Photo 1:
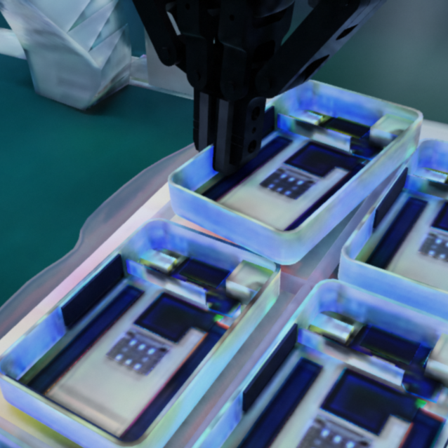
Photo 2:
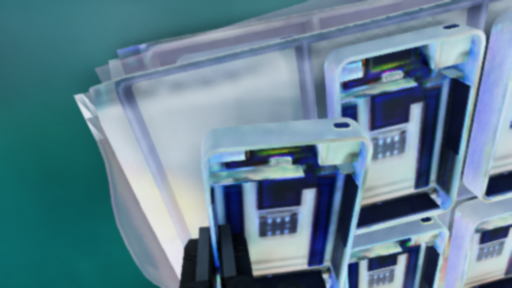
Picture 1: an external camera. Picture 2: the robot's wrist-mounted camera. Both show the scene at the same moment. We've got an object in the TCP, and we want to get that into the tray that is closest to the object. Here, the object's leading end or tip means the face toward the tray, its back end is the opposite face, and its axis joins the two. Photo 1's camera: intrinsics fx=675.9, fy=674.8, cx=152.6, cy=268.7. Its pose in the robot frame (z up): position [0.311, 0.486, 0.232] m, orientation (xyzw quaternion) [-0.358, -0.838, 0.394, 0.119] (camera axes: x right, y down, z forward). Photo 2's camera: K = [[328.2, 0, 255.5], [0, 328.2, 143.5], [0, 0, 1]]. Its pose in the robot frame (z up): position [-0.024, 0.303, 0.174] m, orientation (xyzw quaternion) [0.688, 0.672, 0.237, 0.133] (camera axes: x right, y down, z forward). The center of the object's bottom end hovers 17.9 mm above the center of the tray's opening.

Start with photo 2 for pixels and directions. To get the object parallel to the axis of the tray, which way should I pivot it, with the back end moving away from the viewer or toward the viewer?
Toward
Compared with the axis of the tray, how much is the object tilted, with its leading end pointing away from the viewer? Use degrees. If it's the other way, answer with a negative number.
-2
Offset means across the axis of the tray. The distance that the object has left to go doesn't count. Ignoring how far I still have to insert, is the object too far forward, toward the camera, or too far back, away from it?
It's too far back.
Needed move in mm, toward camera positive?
17.1 mm
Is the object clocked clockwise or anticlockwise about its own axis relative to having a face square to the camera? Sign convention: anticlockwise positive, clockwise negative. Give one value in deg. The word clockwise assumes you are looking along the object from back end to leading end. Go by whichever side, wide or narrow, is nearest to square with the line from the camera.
-12
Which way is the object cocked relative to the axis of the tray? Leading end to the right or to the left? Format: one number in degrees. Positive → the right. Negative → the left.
+1
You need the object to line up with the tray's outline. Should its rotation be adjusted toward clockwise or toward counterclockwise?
It should be adjusted toward counterclockwise.
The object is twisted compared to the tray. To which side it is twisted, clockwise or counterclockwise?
Clockwise
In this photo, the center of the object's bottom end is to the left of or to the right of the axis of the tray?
Right
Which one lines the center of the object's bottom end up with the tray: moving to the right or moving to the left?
Left
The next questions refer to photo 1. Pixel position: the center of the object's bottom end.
(297, 179)
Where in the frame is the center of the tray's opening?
(283, 184)
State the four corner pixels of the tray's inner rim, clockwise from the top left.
(151, 224), (266, 114), (403, 148), (307, 280)
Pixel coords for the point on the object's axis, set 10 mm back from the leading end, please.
(297, 161)
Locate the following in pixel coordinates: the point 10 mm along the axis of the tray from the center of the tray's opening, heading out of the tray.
(284, 168)
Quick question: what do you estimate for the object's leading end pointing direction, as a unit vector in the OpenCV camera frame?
[0.13, 0.73, 0.67]
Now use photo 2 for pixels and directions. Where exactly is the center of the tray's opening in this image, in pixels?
(240, 171)
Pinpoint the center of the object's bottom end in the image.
(278, 210)
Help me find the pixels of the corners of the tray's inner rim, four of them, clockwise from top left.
(120, 84), (302, 43), (322, 230), (195, 261)
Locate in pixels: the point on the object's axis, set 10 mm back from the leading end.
(281, 225)
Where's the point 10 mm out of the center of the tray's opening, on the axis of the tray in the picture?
(242, 182)
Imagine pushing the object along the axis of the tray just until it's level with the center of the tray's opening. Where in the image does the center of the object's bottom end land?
(271, 189)
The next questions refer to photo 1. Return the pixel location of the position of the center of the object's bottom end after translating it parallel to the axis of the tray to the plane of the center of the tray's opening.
(294, 210)
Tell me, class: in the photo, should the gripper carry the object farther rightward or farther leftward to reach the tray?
It should carry it farther leftward.
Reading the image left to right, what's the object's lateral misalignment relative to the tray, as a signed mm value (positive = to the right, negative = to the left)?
+6.4 mm
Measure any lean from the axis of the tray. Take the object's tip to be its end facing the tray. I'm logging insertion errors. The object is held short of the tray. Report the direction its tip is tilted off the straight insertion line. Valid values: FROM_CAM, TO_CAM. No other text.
FROM_CAM
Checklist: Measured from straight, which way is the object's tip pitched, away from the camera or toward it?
The tip is pitched 2° away from the camera.
